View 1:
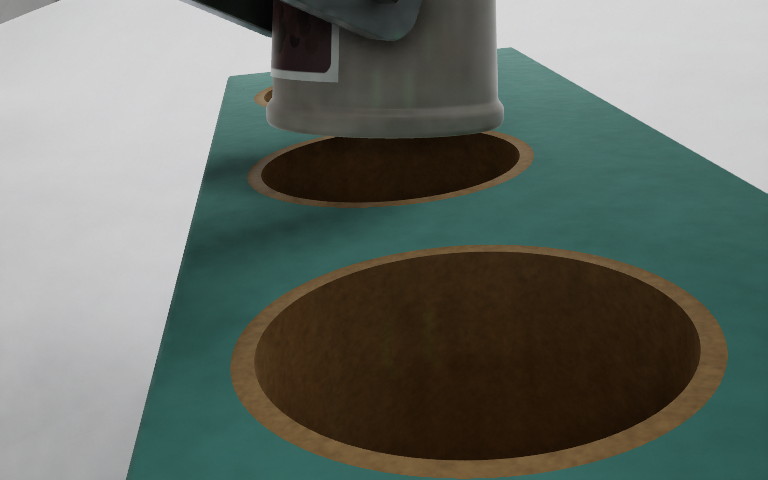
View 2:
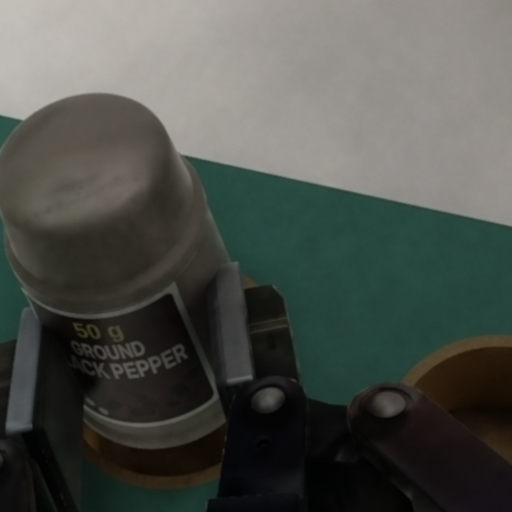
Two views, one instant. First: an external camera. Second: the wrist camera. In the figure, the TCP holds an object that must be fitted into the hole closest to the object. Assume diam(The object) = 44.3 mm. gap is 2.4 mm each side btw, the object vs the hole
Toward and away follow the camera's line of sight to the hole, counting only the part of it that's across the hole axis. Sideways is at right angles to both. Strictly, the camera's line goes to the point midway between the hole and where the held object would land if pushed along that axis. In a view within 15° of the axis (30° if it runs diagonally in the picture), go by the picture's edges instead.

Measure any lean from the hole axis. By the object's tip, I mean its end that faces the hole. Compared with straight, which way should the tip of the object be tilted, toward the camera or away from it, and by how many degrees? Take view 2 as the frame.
Away from the camera, 8.8°
